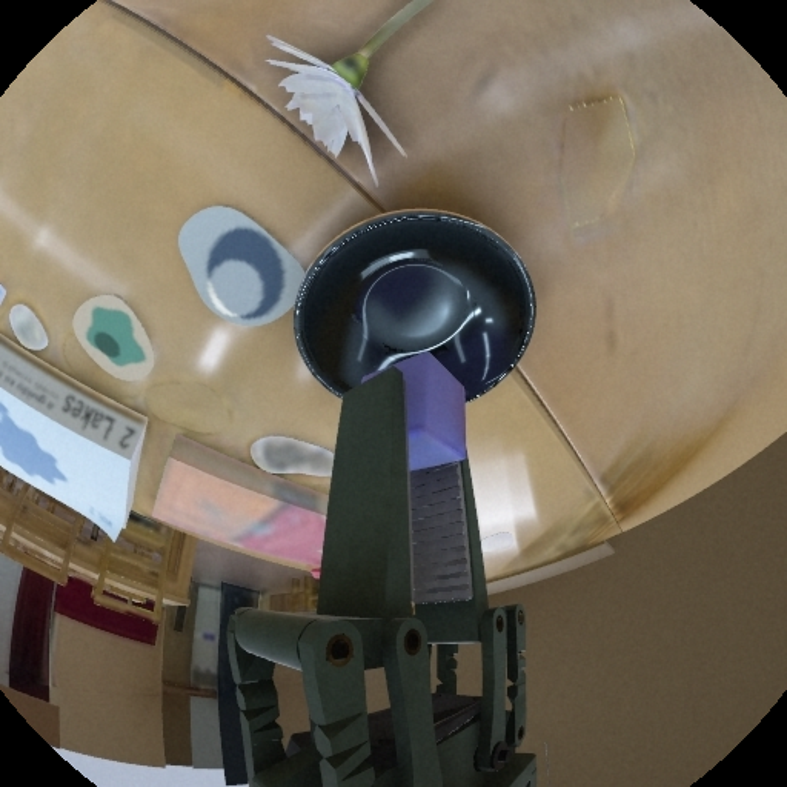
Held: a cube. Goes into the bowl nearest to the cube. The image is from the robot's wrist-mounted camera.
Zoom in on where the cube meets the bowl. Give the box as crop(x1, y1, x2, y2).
crop(210, 140, 590, 520)
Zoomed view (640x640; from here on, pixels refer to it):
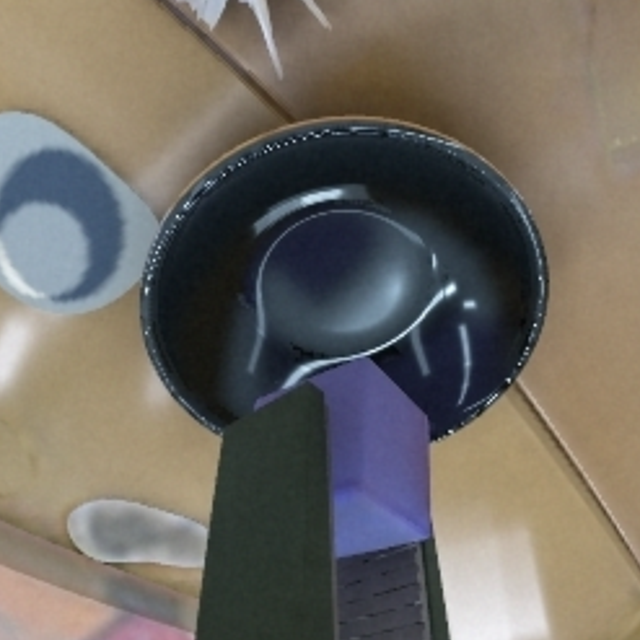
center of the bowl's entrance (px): [351, 331]
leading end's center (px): [344, 408]
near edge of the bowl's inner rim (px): [320, 139]
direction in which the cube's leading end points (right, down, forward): [0.08, -0.85, 0.53]
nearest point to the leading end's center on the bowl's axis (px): [359, 377]
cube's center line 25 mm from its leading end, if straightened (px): [357, 498]
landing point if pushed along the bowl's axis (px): [338, 361]
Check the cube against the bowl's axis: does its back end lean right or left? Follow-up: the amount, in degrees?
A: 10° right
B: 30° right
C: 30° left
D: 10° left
D
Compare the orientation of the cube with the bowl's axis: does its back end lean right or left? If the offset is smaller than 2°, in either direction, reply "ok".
left
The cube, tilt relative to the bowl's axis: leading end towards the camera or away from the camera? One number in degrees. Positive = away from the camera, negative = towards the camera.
-10
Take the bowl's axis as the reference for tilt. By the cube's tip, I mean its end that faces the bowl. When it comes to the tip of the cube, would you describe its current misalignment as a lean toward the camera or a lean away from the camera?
Toward
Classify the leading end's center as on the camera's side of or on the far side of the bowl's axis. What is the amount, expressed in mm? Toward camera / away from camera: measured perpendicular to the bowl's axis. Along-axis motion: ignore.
far side, 8.7 mm
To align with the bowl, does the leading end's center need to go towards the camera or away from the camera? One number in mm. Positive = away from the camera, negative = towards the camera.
-8.7
